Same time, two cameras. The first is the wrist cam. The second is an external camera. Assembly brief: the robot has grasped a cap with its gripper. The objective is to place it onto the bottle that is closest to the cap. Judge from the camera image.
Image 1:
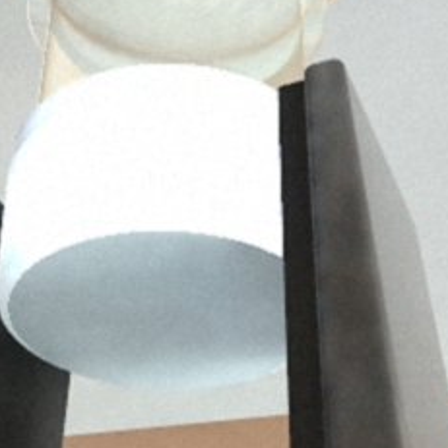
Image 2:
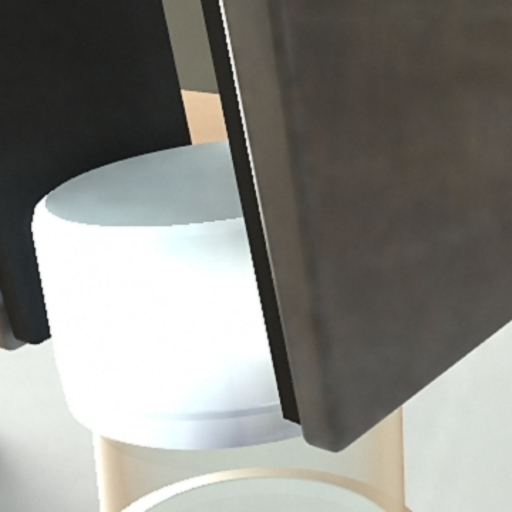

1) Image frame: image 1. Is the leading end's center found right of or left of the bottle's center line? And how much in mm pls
right, 0.2 mm
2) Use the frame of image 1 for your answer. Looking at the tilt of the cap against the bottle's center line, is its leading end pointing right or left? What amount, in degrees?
left, 2°
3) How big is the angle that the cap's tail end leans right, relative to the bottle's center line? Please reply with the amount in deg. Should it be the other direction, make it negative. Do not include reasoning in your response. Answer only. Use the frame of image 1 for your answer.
2
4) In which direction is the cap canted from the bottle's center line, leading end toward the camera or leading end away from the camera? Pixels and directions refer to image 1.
away
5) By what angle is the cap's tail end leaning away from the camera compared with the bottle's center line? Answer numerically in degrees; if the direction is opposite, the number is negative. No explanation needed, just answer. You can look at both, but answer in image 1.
-3
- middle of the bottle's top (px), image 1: [169, 143]
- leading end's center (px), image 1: [169, 167]
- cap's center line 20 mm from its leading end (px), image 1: [165, 314]
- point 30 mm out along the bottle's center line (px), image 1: [155, 376]
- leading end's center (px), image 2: [243, 364]
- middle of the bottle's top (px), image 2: [245, 395]
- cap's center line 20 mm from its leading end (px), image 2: [217, 180]
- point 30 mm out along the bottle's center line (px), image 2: [226, 114]
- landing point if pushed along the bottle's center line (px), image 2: [245, 394]
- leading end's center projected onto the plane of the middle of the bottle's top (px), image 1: [170, 144]
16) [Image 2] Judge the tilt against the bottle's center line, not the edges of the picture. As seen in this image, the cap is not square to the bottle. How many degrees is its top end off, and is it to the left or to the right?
4 degrees, to the left
